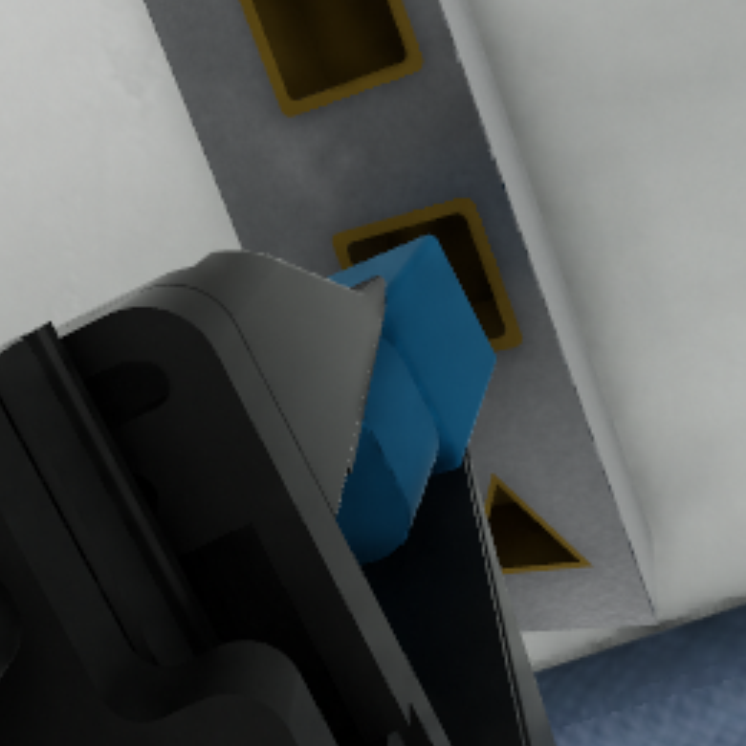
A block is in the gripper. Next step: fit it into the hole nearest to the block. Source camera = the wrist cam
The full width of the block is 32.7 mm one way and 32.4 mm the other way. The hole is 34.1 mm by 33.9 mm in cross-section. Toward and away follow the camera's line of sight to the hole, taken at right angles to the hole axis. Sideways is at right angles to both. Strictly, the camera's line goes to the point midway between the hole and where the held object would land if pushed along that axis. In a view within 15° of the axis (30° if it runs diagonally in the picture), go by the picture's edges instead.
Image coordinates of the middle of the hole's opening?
(424, 288)
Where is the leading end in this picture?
(404, 321)
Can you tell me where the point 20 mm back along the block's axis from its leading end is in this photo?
(377, 363)
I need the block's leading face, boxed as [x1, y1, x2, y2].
[313, 231, 500, 405]
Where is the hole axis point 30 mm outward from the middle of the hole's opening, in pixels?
(391, 343)
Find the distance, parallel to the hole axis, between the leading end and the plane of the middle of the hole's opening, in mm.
23.5 mm
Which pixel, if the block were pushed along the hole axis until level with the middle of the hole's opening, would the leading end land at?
(428, 281)
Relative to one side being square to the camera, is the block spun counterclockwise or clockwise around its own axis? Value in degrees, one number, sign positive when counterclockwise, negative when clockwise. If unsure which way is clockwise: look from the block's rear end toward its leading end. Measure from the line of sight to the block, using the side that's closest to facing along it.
-32
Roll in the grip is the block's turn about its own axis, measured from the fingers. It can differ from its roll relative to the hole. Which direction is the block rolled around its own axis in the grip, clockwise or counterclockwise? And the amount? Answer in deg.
Counterclockwise, 1°
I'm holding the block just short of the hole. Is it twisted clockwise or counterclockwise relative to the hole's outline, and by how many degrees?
Counterclockwise, 7 degrees.
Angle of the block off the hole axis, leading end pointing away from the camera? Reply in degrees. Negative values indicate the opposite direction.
+1
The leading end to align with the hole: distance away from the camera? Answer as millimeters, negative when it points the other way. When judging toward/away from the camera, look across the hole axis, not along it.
+2.5
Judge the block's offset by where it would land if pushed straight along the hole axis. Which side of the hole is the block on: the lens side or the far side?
the lens side
